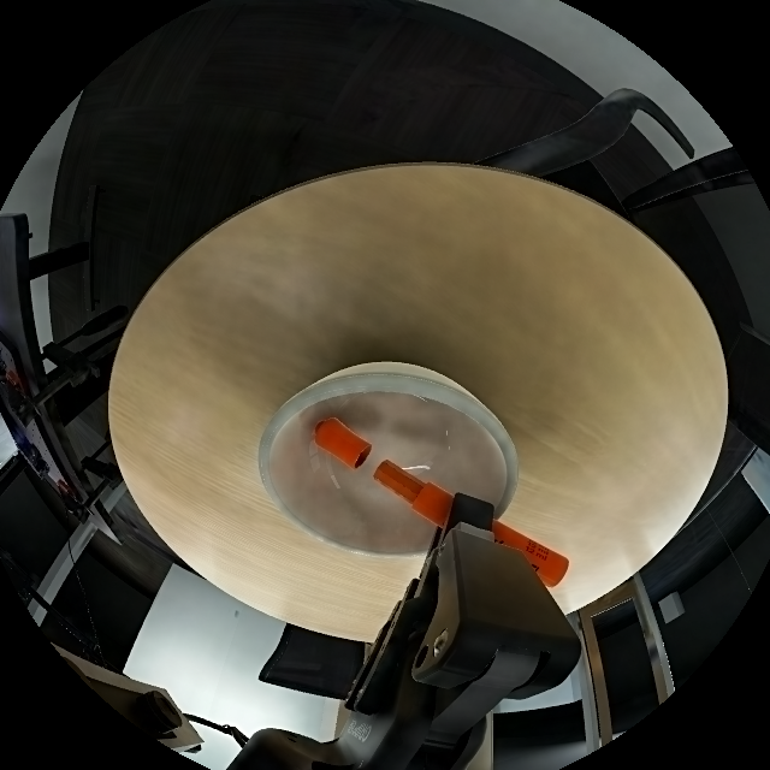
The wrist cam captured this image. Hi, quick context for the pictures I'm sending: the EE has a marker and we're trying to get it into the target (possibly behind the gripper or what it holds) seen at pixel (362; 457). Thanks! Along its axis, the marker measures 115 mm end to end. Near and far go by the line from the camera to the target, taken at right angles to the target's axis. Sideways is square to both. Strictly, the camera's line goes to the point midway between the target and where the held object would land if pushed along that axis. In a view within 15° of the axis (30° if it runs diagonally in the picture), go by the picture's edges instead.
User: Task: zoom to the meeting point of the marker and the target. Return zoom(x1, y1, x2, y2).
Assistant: zoom(340, 400, 470, 530)
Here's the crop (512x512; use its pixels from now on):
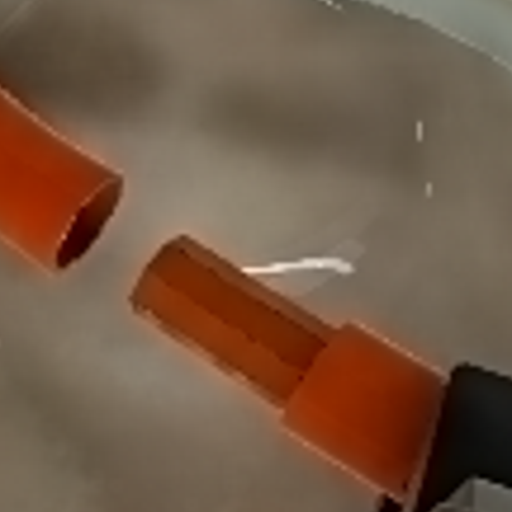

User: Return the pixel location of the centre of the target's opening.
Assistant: [88, 225]

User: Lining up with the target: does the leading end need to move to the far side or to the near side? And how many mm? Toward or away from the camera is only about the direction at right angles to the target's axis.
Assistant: Hard to tell from this view: somewhere between 9.0 mm to the near side and 2.0 mm to the far side. A closer look or another angle would help.

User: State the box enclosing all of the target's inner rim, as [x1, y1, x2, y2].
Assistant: [55, 182, 119, 268]

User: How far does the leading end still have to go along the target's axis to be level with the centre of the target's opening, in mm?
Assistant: 11.6 mm

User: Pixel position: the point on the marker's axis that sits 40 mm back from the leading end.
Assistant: [397, 424]

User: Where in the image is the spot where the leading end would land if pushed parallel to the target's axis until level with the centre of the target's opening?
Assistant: [93, 229]

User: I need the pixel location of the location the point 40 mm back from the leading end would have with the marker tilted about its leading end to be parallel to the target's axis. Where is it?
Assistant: [398, 423]

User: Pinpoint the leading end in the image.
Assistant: [159, 272]

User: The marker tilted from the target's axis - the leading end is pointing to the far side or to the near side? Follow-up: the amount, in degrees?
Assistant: Far side, 7°

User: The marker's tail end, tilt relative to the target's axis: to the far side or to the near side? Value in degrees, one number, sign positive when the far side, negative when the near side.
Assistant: -7
